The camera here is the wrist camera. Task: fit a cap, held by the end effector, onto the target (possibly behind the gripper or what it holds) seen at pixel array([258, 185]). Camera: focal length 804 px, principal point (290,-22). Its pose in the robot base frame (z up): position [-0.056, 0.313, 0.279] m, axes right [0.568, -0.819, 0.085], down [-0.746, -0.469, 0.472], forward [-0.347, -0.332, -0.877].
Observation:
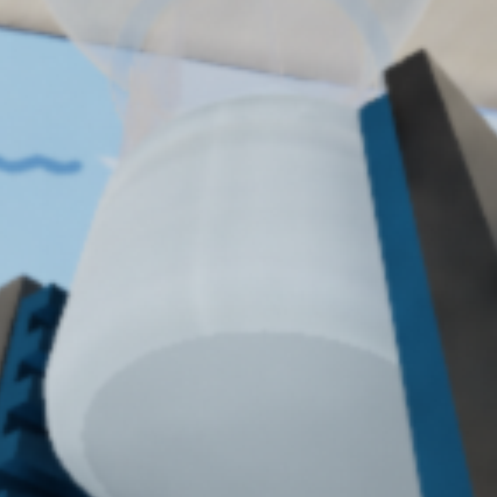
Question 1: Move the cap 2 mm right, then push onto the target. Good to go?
Not yet. That move goes the wrong way. Swing the cap's rear end 6° right, pivoting on its leading end. Shift the cap 2 mm left. Then guide it straight on.
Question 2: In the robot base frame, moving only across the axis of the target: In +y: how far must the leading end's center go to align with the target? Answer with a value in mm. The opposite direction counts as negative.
1
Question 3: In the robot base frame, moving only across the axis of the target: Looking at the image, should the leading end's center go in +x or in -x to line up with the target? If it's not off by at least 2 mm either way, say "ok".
ok
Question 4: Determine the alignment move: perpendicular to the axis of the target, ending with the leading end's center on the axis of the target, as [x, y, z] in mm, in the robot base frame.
[-1.1, 1.4, 0.0]
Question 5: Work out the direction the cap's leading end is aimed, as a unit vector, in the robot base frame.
[0.07, -0.09, -0.99]
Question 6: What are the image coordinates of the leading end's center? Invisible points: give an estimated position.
(280,221)
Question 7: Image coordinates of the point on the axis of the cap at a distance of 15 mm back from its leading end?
(273,366)
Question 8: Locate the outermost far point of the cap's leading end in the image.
(289,333)
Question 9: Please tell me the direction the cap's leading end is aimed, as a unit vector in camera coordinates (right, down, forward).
[0.03, -0.48, 0.88]
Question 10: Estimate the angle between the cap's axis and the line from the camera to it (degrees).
46
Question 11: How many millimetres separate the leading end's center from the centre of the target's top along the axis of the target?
5 mm
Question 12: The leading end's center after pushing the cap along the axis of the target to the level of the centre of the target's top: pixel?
(276,183)
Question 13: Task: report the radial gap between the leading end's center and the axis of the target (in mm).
2
